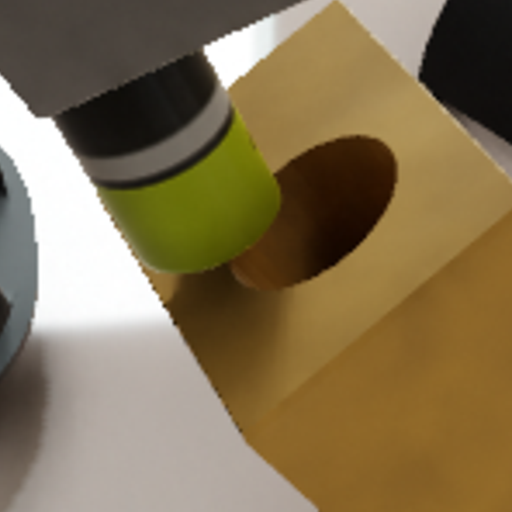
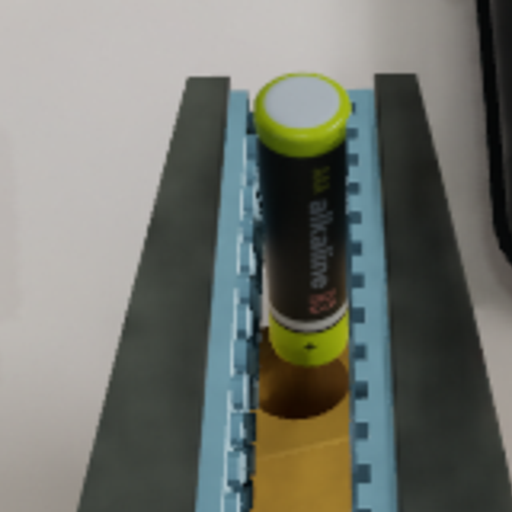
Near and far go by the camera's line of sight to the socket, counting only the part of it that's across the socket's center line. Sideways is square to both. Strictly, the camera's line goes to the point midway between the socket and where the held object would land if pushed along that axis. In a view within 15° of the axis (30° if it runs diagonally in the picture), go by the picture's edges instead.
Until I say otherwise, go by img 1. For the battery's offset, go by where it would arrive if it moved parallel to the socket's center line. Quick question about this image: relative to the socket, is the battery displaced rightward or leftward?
It's displaced leftward.

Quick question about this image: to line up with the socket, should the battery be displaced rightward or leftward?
It should be displaced rightward.

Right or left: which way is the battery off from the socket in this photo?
It's off to the left.

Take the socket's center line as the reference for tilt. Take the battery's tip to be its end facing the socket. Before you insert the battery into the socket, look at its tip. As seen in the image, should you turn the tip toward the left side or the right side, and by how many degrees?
The right side, 11.9 degrees
